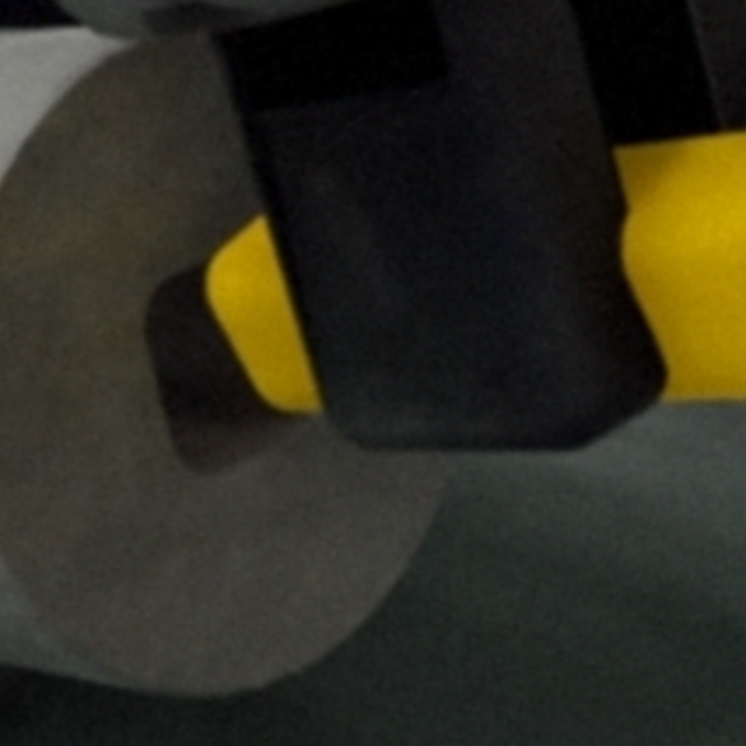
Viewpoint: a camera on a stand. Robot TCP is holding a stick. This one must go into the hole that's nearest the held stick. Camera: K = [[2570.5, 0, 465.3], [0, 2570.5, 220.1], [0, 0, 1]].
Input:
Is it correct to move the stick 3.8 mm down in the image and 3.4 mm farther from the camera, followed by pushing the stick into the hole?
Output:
No. Swing the stick's rear end 4° down in the image, pivoting on its leading end. Turn it 14° clockwise, as seen from its rear end. Then make that move, and slide it straight in.

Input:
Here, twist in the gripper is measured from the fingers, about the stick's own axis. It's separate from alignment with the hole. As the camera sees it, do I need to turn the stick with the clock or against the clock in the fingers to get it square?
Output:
with

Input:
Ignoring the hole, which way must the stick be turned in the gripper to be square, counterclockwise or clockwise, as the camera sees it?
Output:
It must be turned clockwise in the gripper.

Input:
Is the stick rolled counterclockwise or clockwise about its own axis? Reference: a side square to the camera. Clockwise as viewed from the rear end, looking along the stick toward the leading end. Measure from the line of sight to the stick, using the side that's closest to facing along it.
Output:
counterclockwise
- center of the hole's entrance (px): [236, 356]
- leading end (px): [275, 300]
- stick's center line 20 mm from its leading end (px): [491, 283]
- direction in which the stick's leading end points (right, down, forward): [-0.69, 0.07, 0.72]
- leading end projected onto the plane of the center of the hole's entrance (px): [200, 297]
